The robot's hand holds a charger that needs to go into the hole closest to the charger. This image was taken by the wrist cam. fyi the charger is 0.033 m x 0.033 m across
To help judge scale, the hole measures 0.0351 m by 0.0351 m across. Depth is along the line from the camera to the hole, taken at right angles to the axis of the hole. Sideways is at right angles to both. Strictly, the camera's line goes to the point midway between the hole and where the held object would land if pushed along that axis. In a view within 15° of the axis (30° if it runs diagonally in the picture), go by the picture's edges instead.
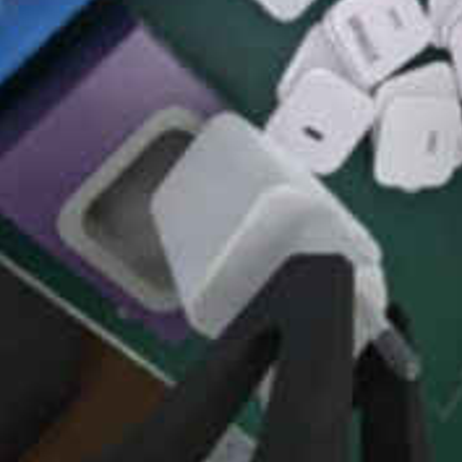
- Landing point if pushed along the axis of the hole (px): (227, 184)
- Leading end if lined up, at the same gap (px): (172, 214)
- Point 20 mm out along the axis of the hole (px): (186, 251)
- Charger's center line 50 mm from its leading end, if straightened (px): (300, 302)
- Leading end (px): (229, 187)

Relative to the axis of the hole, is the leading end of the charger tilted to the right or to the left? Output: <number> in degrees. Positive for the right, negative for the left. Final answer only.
-0.1

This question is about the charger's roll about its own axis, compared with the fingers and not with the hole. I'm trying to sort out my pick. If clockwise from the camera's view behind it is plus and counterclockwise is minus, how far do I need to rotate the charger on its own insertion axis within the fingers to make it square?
7.3°

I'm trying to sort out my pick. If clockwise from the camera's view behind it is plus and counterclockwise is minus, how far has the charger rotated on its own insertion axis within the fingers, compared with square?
-7.3°
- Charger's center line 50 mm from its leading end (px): (301, 303)
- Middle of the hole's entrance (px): (170, 210)

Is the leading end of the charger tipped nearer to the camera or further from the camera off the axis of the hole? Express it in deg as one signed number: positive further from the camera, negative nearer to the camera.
-0.2

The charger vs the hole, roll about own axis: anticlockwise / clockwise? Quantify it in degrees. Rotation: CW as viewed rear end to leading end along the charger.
Anticlockwise, 8.4°

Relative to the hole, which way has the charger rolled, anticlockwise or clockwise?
Anticlockwise

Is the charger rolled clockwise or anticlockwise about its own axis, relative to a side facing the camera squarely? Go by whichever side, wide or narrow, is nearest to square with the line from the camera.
Anticlockwise
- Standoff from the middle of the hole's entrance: 2.0 mm
